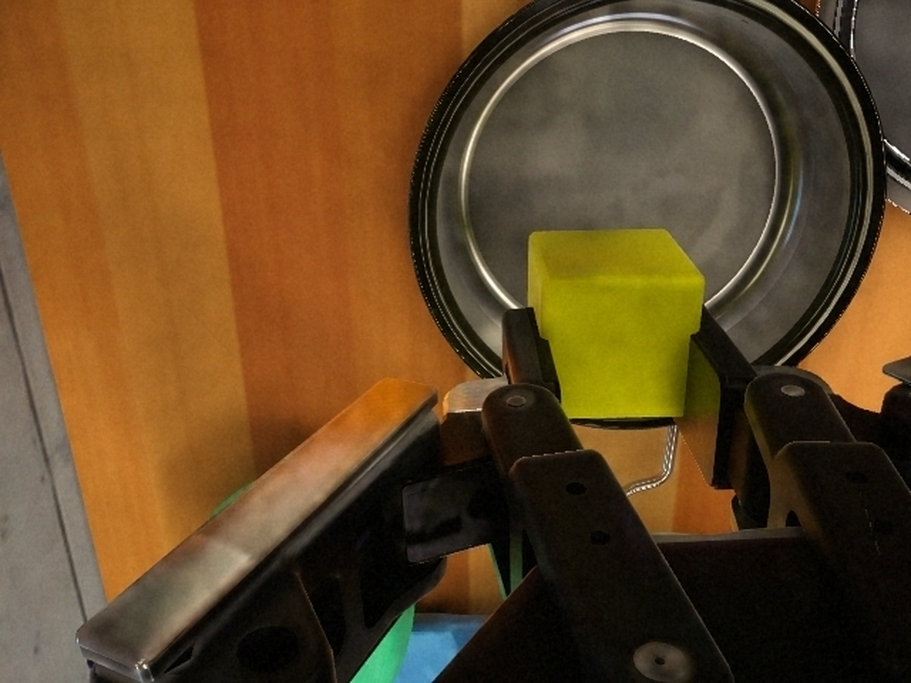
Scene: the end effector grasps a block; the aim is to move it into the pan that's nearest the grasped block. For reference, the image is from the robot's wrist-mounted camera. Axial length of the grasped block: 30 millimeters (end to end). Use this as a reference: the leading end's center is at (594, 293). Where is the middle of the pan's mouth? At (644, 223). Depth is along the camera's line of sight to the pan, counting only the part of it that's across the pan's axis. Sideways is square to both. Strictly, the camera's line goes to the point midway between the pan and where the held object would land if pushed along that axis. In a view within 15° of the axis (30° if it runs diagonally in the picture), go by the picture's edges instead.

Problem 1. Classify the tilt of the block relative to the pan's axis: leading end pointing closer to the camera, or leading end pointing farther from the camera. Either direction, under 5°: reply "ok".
ok
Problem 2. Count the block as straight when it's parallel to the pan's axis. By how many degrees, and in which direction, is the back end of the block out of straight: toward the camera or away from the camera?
1.8°, away from the camera
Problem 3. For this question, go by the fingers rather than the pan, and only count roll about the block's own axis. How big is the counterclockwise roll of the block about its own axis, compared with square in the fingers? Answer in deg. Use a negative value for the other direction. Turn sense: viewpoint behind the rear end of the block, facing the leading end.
-1.2
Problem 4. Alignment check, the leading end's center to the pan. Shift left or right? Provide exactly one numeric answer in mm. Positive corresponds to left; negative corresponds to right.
-16.4
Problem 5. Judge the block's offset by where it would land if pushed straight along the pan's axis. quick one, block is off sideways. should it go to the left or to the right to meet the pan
to the right
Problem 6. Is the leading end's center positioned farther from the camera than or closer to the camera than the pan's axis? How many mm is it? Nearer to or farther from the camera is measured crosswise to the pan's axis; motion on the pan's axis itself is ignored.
7.3 mm farther
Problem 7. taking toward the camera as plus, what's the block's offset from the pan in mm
-7.3 mm
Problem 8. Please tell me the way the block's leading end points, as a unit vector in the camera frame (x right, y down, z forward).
[-0.01, -0.42, 0.91]
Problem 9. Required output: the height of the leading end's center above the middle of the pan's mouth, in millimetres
2.3
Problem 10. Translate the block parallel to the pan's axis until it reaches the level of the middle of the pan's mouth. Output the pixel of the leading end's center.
(593, 289)
